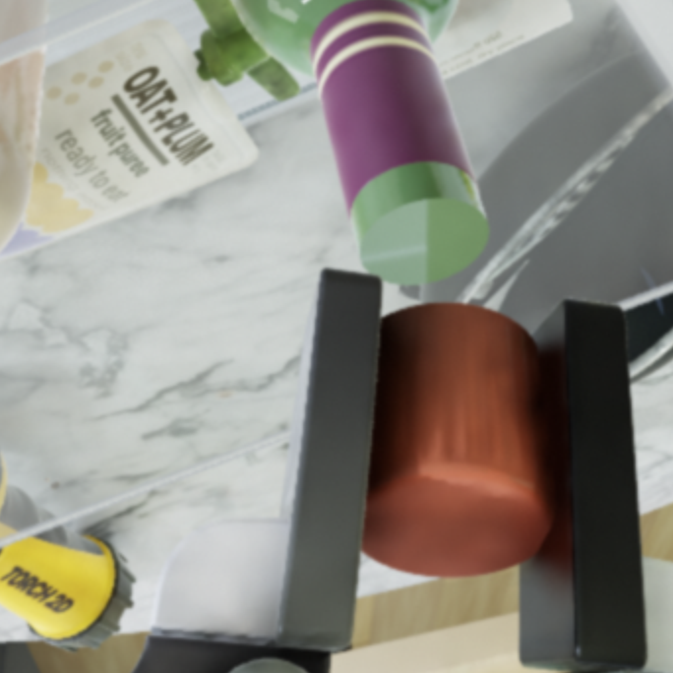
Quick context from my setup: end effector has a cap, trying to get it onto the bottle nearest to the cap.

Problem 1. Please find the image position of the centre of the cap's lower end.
(444, 362)
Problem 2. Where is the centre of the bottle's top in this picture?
(424, 243)
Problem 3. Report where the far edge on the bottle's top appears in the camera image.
(435, 282)
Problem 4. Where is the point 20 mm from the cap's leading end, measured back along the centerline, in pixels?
(450, 513)
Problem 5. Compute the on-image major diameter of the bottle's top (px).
134 px
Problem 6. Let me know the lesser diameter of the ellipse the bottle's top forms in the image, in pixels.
82 px
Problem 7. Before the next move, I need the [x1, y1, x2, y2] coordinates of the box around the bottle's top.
[359, 198, 489, 285]
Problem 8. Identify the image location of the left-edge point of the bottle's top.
(360, 262)
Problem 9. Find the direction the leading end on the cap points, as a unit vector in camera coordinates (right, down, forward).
[0.01, -0.62, 0.78]
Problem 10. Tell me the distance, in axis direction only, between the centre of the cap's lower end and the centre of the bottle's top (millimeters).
27.8 mm
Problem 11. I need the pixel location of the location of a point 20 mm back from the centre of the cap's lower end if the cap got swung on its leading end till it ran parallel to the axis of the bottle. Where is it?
(486, 516)
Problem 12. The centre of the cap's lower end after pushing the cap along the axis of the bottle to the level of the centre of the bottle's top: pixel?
(399, 199)
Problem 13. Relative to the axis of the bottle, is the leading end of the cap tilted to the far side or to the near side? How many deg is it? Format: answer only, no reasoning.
Far side, 6°
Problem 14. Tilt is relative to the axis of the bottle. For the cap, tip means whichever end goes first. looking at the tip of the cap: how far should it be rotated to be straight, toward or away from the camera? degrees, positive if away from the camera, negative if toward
-6°
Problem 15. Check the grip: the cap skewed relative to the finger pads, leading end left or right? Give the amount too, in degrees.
0°
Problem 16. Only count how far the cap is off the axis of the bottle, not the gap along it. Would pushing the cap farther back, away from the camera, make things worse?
No
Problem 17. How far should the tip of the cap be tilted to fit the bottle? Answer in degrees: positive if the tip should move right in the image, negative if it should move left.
-11°
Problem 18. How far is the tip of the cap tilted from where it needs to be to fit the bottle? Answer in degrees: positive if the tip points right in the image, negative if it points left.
+11°
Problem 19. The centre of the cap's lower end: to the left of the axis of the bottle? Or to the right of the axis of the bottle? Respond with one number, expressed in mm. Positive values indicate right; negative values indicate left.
-1.8
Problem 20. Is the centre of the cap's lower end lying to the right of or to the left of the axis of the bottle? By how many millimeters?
Left, 1.8 mm
